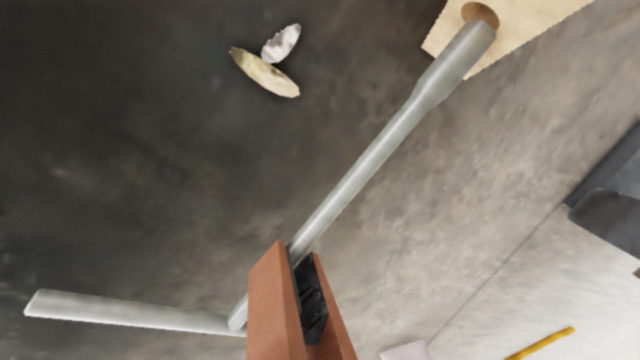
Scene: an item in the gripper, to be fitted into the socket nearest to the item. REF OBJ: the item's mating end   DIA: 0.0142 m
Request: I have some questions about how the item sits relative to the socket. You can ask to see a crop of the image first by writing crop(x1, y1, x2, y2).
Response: crop(380, 0, 540, 160)
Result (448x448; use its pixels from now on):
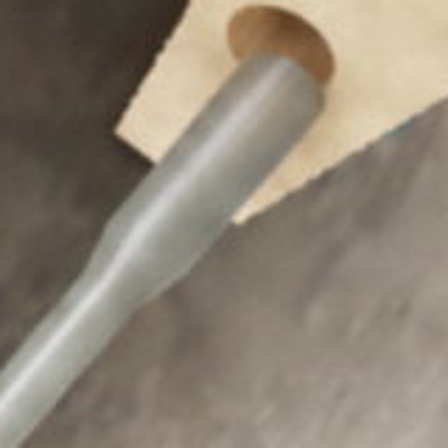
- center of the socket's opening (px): (278, 51)
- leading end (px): (279, 89)
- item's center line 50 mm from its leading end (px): (49, 361)
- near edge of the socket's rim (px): (304, 18)
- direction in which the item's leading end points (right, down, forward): [0.61, -0.76, -0.23]
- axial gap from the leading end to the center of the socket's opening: 2 mm
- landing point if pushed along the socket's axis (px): (287, 80)
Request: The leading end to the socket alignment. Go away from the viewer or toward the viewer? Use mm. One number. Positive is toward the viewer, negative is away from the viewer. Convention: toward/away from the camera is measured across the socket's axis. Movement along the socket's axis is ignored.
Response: +4
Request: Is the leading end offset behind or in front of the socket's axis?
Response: behind
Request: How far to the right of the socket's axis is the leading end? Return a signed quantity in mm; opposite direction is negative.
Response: +4
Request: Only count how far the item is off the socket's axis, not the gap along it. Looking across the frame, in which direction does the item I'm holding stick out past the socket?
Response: To the right.
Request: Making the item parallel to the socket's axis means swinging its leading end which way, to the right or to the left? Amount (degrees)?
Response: left, 1°
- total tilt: 1°
